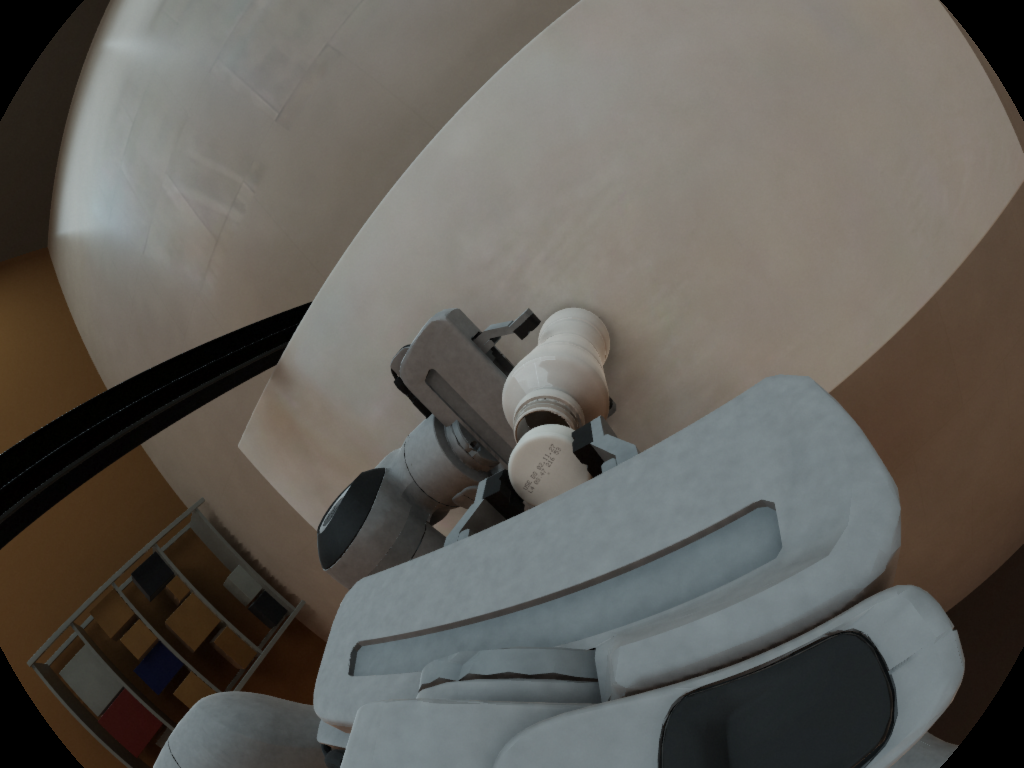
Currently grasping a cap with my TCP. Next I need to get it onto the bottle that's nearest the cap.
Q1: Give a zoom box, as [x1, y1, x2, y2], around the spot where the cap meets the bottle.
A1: [490, 370, 640, 520]
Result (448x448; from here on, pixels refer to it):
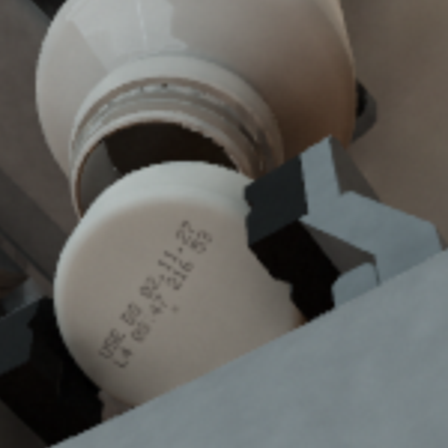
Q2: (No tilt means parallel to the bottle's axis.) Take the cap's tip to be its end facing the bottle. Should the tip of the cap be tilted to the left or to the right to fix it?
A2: The tip should be tilted to the left.
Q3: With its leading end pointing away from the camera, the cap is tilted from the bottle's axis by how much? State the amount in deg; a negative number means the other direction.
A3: 10
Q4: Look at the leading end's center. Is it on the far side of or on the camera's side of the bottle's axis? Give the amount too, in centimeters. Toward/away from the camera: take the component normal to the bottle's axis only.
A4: 0.30 cm to the camera's side
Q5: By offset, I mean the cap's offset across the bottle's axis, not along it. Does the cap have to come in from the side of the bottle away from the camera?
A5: No
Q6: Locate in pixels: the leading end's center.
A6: (191, 277)
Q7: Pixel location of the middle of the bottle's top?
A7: (161, 199)
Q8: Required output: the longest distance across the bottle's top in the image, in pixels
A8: 188
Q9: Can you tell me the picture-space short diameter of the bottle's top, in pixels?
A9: 160
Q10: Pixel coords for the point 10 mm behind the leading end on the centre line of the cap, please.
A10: (179, 303)
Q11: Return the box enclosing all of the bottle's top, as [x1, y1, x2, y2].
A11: [69, 114, 256, 278]
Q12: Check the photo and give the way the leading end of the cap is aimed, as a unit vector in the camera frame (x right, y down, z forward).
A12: [0.26, -0.20, 0.94]
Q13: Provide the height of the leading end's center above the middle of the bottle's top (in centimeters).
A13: 2.48
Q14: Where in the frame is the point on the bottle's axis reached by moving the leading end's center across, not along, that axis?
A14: (135, 278)
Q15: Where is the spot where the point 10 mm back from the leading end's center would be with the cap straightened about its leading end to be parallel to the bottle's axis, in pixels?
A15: (181, 314)
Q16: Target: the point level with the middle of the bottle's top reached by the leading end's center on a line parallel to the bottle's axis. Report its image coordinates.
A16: (211, 198)
